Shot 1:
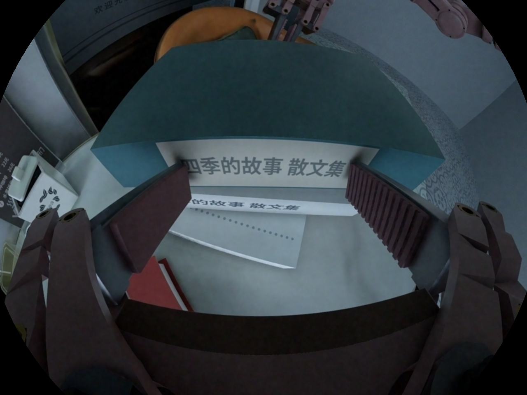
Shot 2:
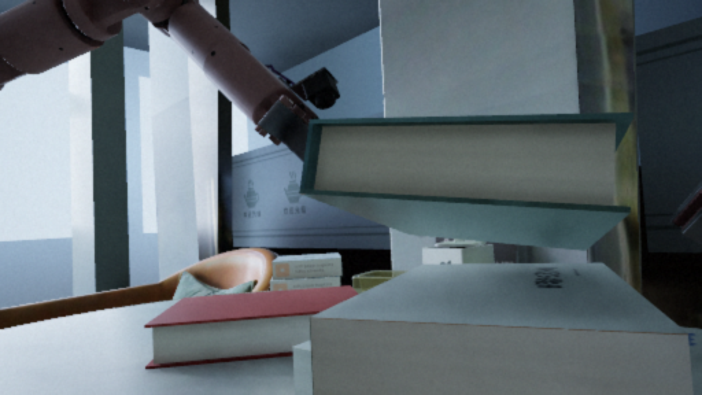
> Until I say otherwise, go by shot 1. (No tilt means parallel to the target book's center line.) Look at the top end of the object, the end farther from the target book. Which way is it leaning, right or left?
Left

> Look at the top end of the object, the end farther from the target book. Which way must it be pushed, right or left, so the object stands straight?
Right

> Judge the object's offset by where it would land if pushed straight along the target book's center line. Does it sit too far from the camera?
No.

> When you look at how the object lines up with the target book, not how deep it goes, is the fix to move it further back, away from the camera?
Yes

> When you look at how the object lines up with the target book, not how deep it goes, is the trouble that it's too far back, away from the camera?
No

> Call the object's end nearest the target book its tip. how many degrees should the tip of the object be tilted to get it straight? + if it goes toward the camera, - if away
-5°

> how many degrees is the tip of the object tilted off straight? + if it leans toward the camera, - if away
+5°
